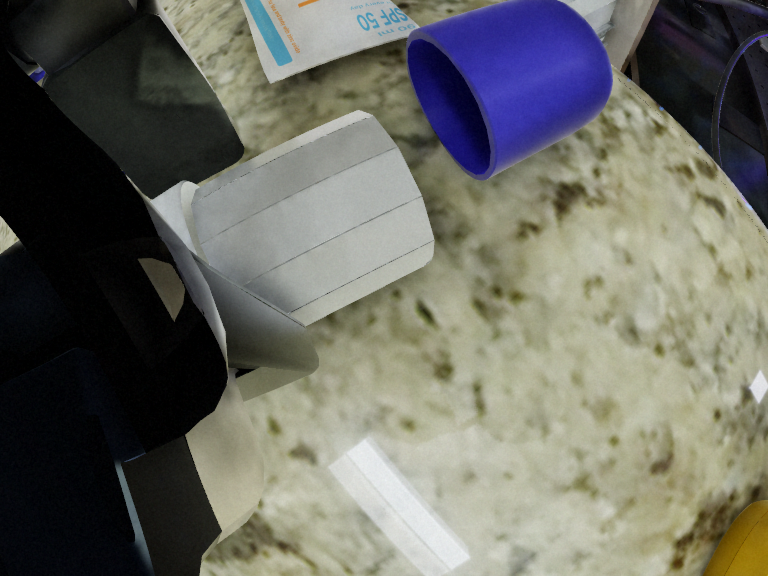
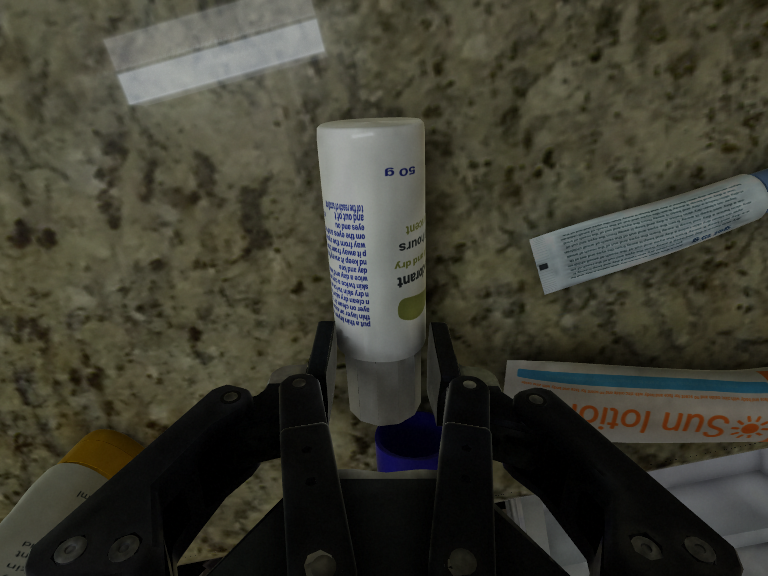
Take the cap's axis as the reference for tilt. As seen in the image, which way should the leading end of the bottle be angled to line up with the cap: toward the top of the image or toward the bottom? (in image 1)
top
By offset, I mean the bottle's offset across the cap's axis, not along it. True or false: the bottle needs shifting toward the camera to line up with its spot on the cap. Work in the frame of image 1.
False
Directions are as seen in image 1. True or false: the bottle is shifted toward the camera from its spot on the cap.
True
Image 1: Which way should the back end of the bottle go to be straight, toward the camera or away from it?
Away from the camera, by 7°.
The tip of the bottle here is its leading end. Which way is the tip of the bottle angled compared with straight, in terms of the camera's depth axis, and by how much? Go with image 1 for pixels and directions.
Away from the camera, 7°
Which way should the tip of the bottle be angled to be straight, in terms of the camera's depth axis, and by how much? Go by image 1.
Toward the camera, 7°
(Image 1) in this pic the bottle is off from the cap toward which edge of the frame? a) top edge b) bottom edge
b
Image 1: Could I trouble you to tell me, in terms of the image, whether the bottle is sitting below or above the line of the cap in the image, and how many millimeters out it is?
Below, 10 mm
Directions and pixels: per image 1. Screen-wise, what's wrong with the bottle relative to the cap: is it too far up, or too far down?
It's too far down on the screen.
